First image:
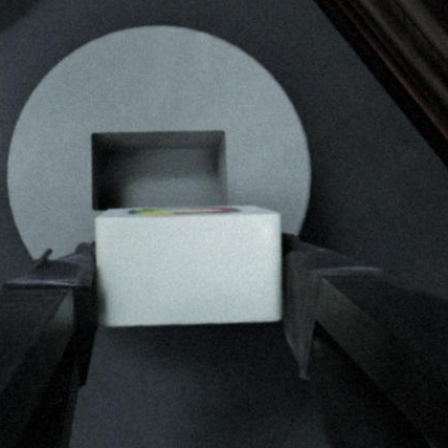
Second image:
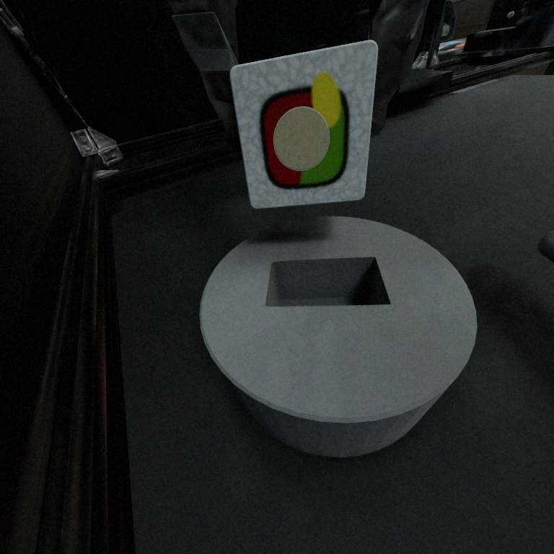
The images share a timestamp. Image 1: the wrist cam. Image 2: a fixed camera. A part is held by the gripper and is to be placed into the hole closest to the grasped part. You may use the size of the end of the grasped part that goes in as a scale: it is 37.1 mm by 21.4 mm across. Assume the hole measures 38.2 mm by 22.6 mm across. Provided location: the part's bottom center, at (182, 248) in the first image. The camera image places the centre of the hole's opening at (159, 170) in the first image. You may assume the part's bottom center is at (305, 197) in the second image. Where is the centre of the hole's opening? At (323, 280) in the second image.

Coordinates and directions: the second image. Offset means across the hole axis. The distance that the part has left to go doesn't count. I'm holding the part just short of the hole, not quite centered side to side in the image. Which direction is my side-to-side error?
Leftward.
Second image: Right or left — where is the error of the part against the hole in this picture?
Left
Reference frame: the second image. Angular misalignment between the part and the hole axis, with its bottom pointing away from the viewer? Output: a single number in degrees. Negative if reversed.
-11
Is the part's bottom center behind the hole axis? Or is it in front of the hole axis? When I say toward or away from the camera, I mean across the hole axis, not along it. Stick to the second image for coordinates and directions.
Behind
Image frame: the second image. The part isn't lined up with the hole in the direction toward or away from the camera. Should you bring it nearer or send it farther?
Nearer
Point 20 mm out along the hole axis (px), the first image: (160, 154)
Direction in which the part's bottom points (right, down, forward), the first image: [-0.01, -0.06, 1.00]
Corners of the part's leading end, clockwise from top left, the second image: (261, 194), (353, 186), (364, 200), (251, 210)
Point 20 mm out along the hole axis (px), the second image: (323, 230)
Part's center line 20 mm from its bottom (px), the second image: (302, 133)
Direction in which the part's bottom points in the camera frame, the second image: [0.11, 0.84, 0.53]
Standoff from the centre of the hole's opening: 18.9 mm
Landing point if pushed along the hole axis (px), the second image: (308, 240)
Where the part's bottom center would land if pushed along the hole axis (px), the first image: (179, 253)
